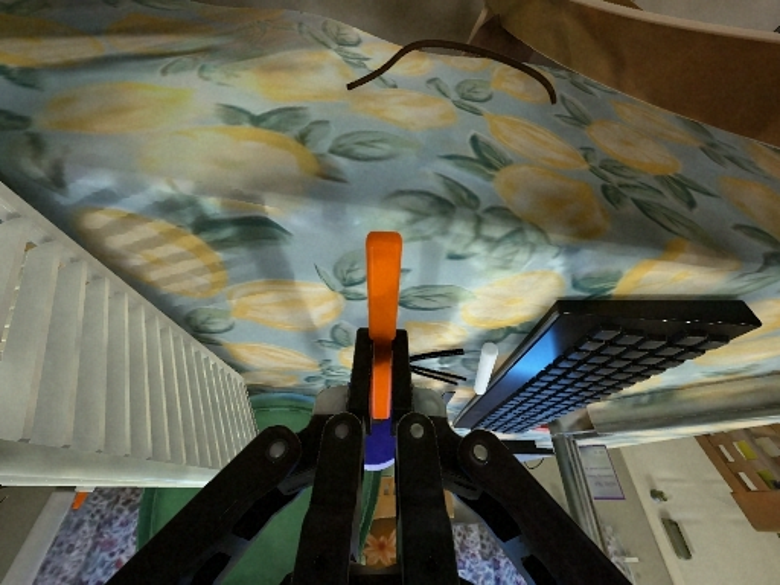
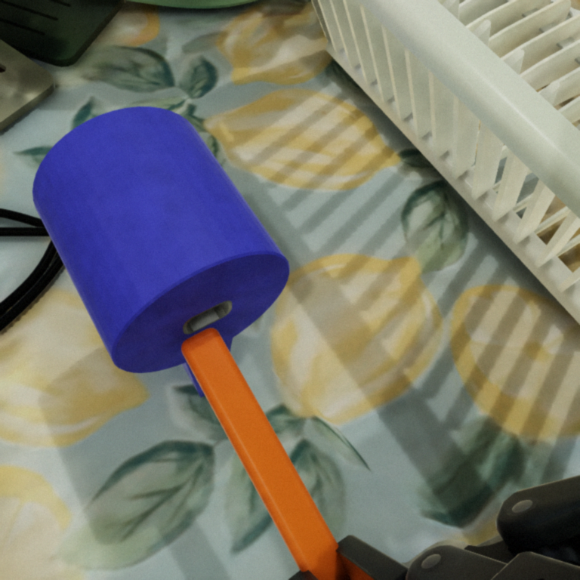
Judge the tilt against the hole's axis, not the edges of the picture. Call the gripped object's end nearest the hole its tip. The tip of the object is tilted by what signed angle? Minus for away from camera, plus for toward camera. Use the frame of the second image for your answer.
+9°
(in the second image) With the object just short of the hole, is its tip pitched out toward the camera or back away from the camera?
Out toward the camera
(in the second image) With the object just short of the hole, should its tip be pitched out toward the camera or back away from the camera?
Back away from the camera
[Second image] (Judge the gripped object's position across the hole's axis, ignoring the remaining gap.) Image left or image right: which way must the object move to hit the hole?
Image right
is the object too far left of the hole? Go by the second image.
yes
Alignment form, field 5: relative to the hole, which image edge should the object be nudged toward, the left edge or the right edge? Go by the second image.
Right edge
